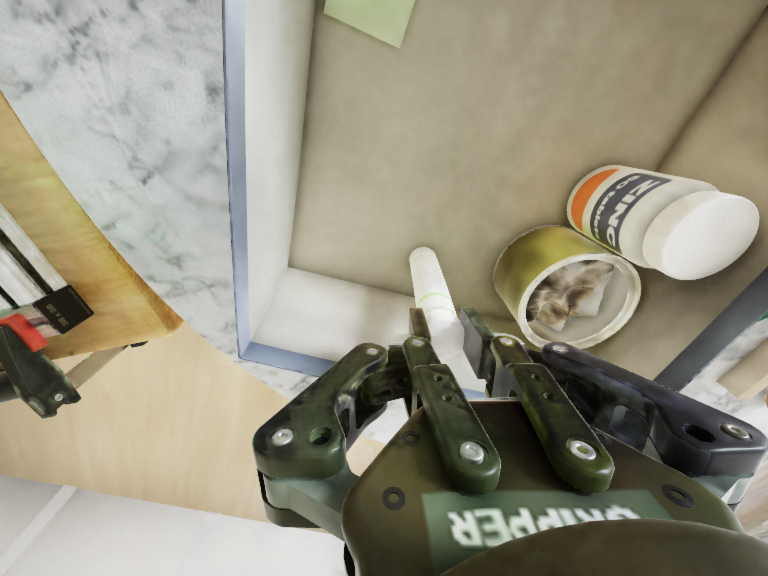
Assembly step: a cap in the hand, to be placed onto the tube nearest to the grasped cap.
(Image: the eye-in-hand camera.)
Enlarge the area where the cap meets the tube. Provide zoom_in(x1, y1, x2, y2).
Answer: zoom_in(390, 270, 490, 370)
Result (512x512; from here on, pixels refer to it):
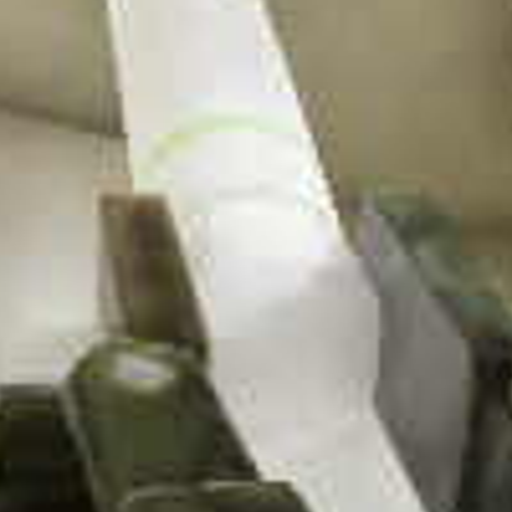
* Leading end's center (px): (251, 299)
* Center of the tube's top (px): (245, 263)
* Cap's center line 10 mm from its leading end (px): (266, 337)
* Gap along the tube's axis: 10.6 mm
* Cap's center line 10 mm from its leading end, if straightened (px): (265, 356)
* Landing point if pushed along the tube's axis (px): (237, 245)
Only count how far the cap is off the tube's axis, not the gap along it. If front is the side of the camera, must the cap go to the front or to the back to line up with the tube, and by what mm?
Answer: To the back, 2.8 mm.
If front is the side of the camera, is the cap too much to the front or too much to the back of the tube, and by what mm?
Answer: Too much to the front, 2.8 mm.
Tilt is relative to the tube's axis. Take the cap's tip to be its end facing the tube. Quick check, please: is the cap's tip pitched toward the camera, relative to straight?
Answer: No
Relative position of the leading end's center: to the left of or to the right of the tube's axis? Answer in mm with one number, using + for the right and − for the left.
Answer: -0.3
